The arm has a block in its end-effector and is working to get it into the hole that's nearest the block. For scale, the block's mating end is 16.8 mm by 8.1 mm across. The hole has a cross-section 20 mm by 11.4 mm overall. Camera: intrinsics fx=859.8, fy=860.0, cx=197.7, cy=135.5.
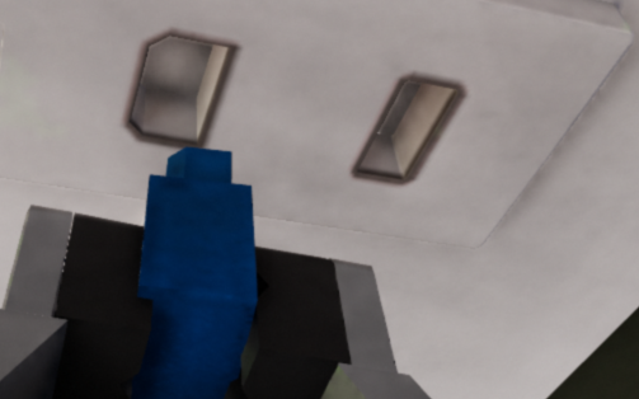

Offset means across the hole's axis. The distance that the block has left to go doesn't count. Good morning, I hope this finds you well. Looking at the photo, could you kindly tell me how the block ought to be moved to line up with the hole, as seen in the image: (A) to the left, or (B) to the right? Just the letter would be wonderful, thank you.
A

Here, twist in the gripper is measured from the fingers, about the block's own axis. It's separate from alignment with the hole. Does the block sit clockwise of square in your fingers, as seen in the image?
No

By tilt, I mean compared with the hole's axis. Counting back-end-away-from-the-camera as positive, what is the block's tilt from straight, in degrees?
-6 degrees

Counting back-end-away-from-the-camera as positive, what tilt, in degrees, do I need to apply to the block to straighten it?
6 degrees

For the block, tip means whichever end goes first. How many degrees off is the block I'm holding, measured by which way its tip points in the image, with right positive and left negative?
2°

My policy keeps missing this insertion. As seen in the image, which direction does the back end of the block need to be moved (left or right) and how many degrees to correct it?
Right, 2 degrees

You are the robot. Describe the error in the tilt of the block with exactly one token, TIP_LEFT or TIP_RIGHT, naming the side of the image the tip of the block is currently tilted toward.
TIP_RIGHT

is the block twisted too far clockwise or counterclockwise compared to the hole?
counterclockwise

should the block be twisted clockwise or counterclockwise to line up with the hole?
clockwise
